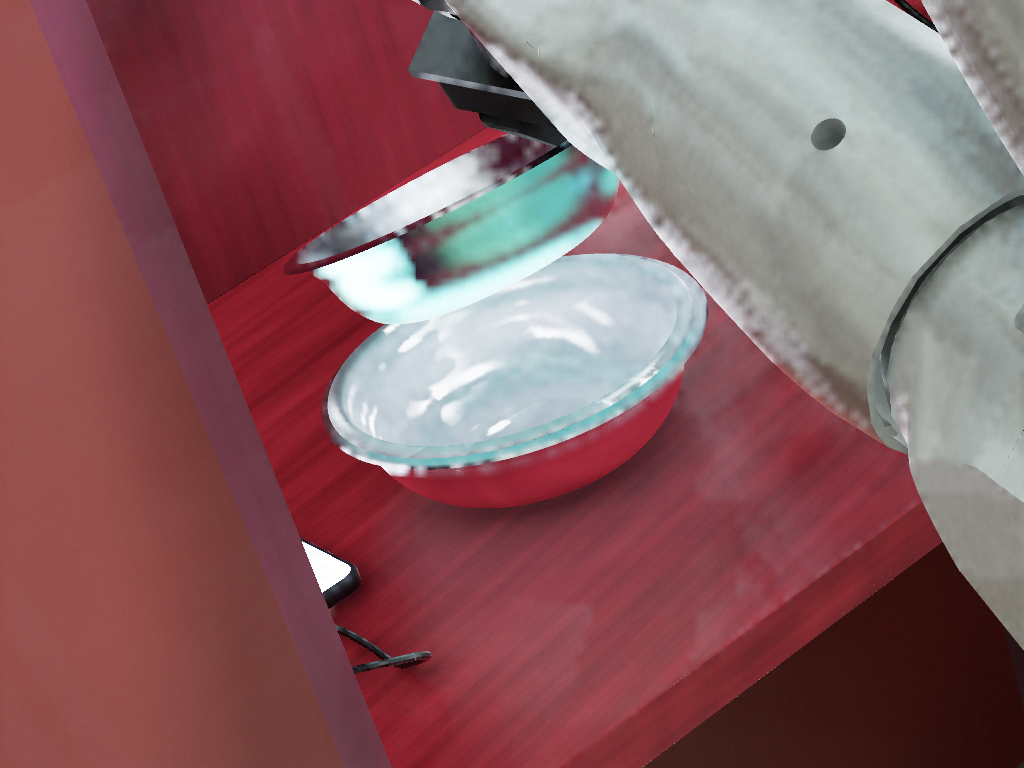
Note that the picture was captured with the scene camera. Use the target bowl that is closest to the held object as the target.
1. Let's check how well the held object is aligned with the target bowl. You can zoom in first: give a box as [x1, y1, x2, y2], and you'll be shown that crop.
[250, 80, 830, 660]
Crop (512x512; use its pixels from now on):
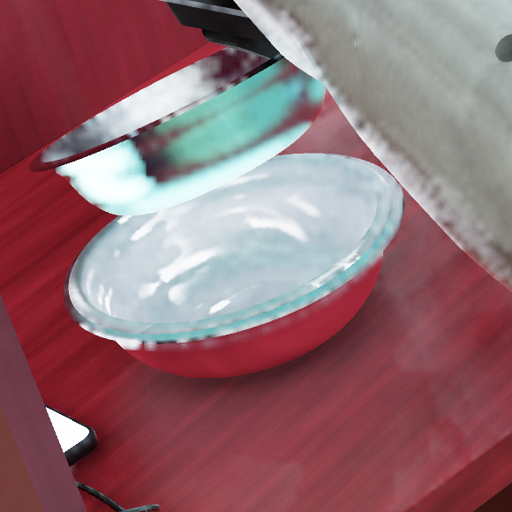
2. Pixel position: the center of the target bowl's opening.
(227, 236)
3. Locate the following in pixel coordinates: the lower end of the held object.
(221, 170)
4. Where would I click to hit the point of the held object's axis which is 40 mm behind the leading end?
(186, 101)
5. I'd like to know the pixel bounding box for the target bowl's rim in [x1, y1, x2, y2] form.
[81, 160, 375, 322]
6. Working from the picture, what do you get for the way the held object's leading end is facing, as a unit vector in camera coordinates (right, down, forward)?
[0.44, 0.87, 0.19]
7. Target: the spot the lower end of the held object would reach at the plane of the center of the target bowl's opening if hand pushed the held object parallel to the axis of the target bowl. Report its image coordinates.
(242, 232)
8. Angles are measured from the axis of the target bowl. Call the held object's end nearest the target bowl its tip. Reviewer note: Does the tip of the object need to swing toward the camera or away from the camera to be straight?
The tip needs to swing 15.8° away from the camera.
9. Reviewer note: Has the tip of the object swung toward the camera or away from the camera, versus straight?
The tip has swung 15.8° toward the camera.
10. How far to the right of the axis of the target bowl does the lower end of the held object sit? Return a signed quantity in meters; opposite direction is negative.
0.0080
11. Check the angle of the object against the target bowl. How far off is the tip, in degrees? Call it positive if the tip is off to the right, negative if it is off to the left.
+8.2°
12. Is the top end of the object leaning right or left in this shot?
Left.
